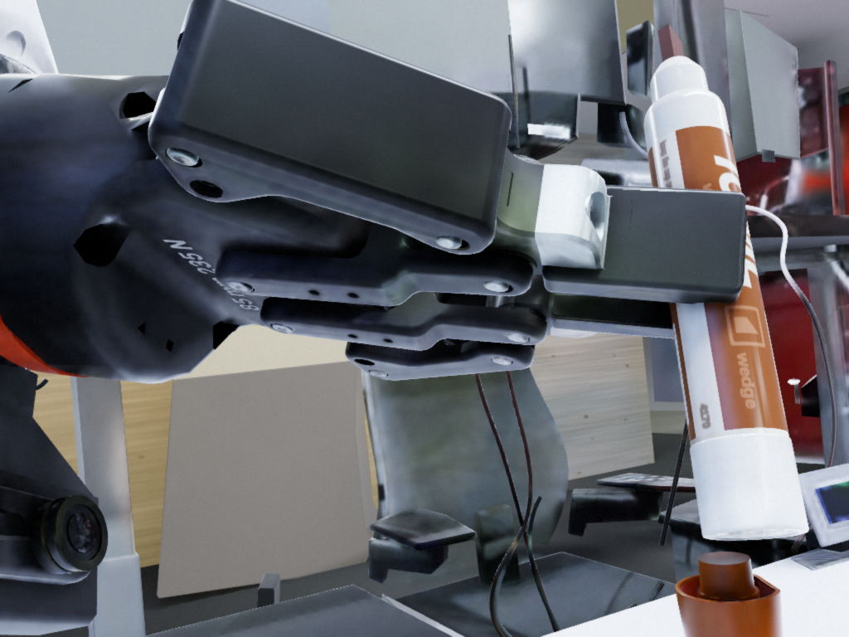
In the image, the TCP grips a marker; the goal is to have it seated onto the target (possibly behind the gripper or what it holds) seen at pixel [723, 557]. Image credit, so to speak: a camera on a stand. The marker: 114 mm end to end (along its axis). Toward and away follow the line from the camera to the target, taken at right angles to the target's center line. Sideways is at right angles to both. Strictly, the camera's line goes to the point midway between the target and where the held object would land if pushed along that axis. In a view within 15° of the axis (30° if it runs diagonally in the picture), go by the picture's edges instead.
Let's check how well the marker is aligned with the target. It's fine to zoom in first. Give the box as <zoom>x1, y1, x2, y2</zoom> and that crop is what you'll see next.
<zoom>569, 357, 849, 637</zoom>
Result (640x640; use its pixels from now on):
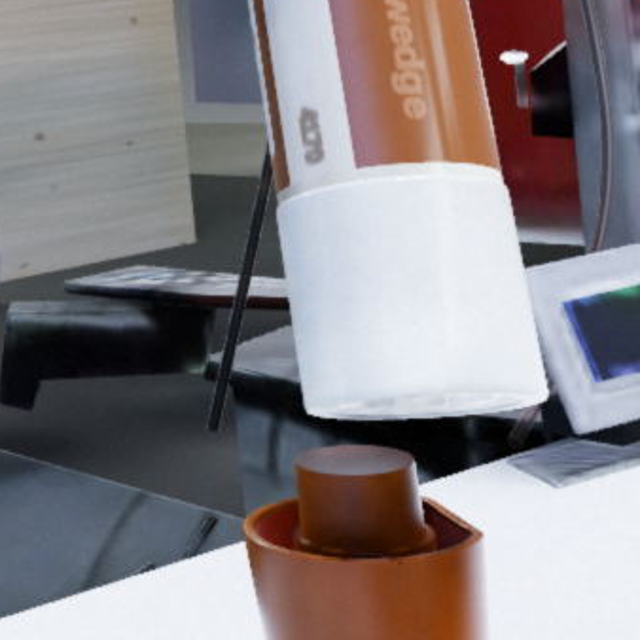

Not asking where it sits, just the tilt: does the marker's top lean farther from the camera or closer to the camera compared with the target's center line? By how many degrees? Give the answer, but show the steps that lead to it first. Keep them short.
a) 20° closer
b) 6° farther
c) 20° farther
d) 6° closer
If it were straight, the marker would be seen about 76° from end-on
It's seen about 96° from end-on
Its top leans 96 - 76 = 20° farther from the camera, so its leading end points closer to the camera
Answer: c

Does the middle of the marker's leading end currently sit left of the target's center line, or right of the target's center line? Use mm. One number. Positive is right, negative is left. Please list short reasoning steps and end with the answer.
Leading end at (424, 407), target at (353, 459)
Gap along the axis ≈ 5.1 mm
Pushed straight on, it lands at (433, 472)
Its miss has a component of 77.6 px right
Scale that way ≈ 13.41 px/mm
Offset = 77.6 / 13.41 = 5.8 mm
Answer: 5.8

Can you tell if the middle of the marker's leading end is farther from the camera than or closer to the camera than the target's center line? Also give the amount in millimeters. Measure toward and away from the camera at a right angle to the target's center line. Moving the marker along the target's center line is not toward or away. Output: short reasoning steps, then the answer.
Leading end at (424, 407), target at (353, 459)
Gap along the axis ≈ 5.1 mm
Pushed straight on, it lands at (433, 472)
Its miss has a component of 14.0 px closer to the camera
Scale that way ≈ 3.45 px/mm
Offset = 14.0 / 3.45 = 4.1 mm
Answer: 4.1 mm closer

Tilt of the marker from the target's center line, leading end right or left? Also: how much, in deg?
2° right

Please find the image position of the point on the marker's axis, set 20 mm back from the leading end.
(382, 157)

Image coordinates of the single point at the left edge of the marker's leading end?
(305, 414)

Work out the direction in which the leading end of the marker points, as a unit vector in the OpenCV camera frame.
[0.02, 0.93, -0.37]

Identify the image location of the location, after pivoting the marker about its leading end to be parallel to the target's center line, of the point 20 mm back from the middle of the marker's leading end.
(393, 152)
